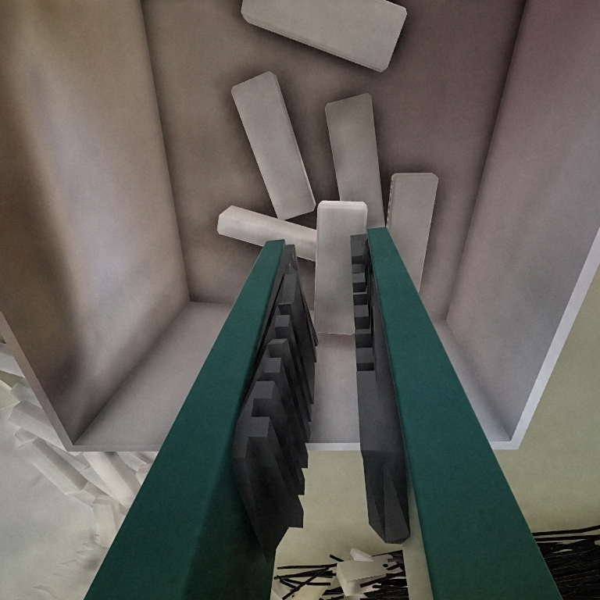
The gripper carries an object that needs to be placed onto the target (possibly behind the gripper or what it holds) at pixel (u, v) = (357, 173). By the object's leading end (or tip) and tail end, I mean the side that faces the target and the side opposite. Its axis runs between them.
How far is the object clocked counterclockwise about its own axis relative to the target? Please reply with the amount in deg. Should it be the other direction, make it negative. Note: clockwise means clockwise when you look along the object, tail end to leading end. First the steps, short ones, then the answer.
Across its leading end, its midline runs from (316, 266) to (359, 269)
Matched to the target, that would run from (317, 271) to (359, 264)
So it's rolled about 13° clockwise
Answer: -13

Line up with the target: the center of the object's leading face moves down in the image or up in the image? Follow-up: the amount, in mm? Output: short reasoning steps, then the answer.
Leading end at (338, 267), target at (357, 173)
Gap along the axis ≈ 11.9 mm
Pushed straight on, it lands at (338, 250)
Its miss has a component of 77.5 px down in the image
Scale that way ≈ 3.86 px/mm
Offset = 77.5 / 3.86 = 20.1 mm
Answer: up, 20.1 mm

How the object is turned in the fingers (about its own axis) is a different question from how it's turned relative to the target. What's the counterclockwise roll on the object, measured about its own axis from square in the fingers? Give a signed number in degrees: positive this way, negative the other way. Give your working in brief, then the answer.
Across its leading end, its midline runs from (316, 266) to (359, 269)
Square in the fingers, that would run from (317, 269) to (359, 265)
So it's rolled about 9° clockwise
Answer: -9

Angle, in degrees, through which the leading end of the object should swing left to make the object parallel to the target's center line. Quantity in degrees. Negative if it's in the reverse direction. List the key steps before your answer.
Leading end at (338, 267)
10 mm back along its center line: (337, 286)
If it were straight, that would be at (338, 286)
The difference has a component of 0.9 px left
At about 4.63 px/mm, that's 0.9 / 4.63 = 0.2 mm
Its tail end leans asin(0.2 / 10) = 1° that way, so its leading end points right
Answer: 1
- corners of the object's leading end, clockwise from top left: (319, 199), (366, 201), (353, 324), (315, 321)
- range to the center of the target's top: 8.7 cm
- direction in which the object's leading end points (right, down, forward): [0.12, -0.48, 0.87]
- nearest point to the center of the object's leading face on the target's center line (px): (360, 181)
